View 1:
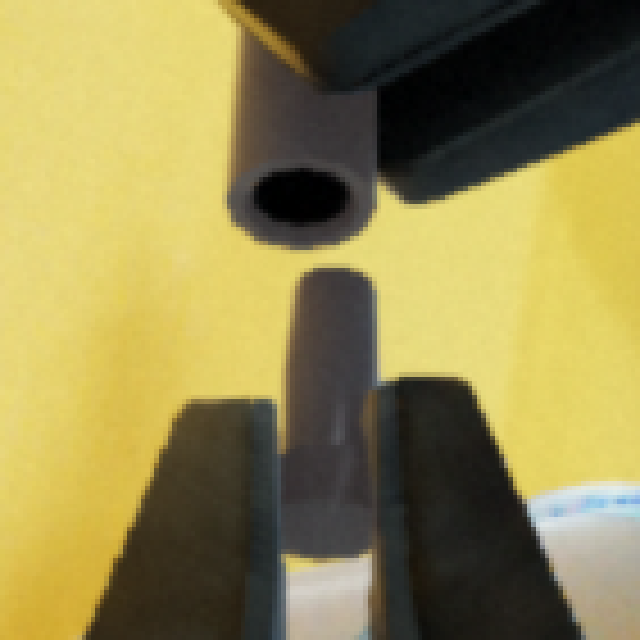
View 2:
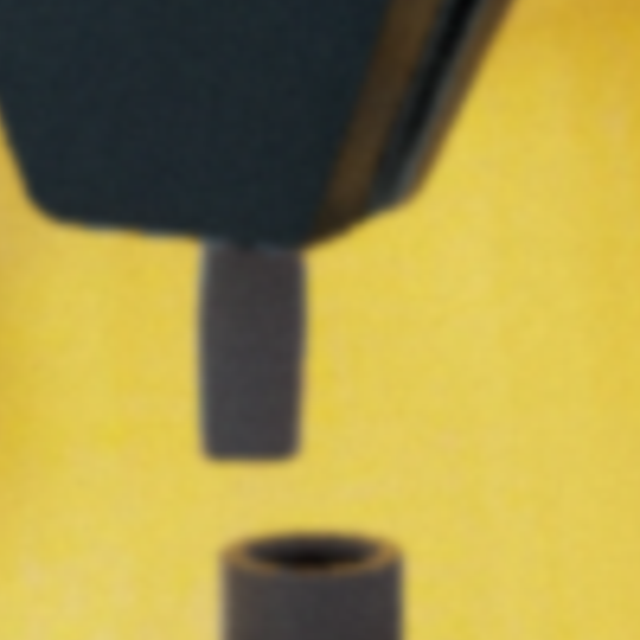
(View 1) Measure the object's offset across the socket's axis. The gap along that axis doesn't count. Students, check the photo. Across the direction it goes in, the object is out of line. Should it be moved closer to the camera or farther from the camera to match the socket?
Closer
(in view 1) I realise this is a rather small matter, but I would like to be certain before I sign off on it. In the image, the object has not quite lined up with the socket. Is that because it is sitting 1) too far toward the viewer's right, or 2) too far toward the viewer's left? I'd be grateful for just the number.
1
